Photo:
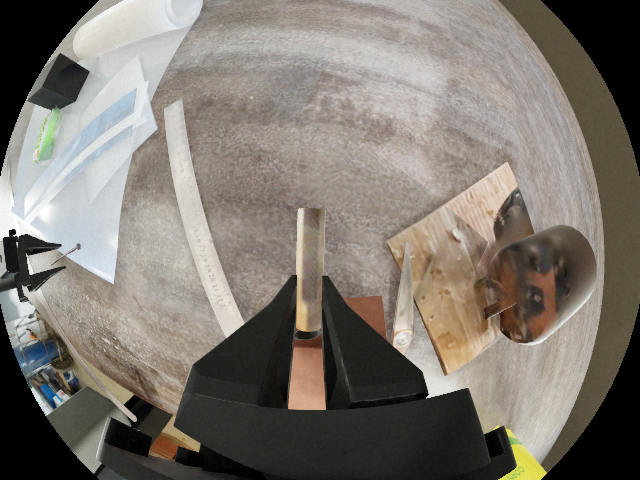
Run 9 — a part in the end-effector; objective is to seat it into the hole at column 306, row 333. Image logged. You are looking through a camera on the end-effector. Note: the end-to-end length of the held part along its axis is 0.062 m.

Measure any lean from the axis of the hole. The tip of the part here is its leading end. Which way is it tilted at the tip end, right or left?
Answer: left
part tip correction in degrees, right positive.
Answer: 8.3
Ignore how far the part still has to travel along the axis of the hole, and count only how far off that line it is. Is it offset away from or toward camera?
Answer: Toward
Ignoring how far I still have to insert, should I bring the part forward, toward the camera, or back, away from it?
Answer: I should bring it back.
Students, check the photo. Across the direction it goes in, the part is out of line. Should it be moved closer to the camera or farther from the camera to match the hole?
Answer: Farther
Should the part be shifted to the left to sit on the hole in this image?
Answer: Yes
